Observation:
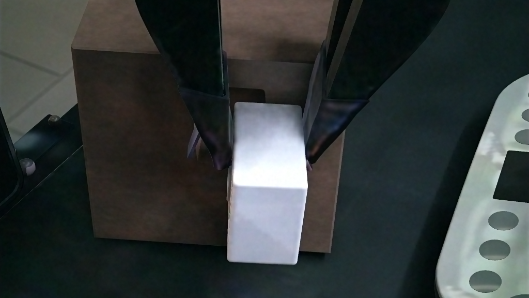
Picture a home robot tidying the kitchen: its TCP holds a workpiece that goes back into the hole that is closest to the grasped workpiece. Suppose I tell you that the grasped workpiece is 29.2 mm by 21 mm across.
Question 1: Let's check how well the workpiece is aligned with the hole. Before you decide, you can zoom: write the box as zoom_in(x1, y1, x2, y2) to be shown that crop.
zoom_in(160, 58, 400, 298)
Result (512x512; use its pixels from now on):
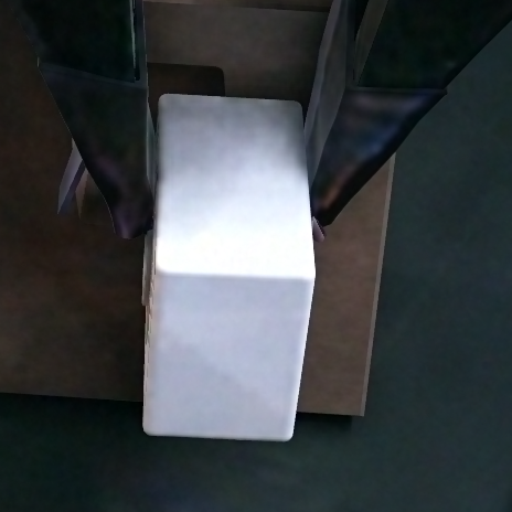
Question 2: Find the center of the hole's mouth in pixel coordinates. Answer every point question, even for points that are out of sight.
(149, 148)
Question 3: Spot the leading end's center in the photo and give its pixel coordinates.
(222, 179)
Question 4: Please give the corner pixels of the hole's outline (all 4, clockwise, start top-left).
(70, 57), (230, 67), (222, 232), (73, 223)
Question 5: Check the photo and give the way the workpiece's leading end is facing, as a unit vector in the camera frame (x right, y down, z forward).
[-0.01, -0.61, 0.79]
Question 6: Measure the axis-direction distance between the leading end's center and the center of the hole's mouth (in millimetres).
5.2
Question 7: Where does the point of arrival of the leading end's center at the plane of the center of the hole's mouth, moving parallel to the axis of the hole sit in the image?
(224, 156)
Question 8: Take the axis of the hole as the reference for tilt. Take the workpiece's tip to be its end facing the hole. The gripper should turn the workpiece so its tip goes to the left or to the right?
So the tip goes to the right.
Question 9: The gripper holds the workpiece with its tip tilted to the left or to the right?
The tip is tilted to the left.
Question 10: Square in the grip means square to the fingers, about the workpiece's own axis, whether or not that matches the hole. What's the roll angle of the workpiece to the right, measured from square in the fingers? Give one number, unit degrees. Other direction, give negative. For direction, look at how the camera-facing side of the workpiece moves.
-1
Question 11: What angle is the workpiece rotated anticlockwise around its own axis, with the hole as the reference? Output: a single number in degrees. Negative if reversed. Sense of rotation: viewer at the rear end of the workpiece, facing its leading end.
-2
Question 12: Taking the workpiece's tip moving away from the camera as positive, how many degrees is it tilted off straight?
3°
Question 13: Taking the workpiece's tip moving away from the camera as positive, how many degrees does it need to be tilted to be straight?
-3°
